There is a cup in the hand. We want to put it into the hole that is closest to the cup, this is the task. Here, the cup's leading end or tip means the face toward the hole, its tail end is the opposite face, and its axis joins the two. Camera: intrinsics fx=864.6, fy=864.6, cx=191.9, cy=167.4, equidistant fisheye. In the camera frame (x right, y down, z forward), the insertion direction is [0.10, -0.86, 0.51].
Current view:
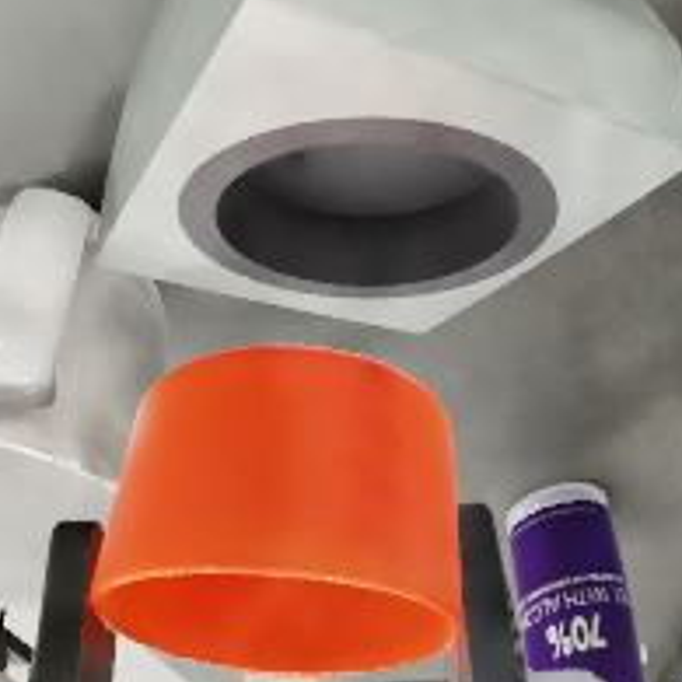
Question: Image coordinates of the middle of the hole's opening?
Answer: (367, 225)
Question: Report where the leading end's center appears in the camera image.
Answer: (294, 425)
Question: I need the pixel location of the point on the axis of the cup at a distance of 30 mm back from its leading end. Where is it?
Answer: (278, 599)
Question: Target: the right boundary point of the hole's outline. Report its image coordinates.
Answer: (518, 227)
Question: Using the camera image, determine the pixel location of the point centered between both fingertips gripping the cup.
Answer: (274, 525)
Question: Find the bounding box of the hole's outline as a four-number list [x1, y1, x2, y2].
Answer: [215, 141, 520, 286]
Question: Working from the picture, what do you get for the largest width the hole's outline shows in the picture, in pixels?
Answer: 305 px
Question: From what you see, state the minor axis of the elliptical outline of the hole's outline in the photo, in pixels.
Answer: 145 px
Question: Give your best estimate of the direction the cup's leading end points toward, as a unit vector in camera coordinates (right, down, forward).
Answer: [0.14, -0.69, 0.71]
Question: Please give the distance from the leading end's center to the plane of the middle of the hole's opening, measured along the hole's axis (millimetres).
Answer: 38.4 mm
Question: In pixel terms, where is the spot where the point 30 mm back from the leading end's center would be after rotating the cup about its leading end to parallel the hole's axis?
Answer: (281, 609)
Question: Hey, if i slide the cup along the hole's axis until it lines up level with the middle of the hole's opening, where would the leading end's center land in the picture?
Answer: (305, 216)
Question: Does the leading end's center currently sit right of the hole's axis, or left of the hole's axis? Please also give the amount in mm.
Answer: Left, 11.4 mm
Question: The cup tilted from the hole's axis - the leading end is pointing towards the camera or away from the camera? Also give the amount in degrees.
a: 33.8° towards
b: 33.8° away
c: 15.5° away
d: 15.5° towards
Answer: c
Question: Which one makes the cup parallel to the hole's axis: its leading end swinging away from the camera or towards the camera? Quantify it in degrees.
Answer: Towards, 15.5°
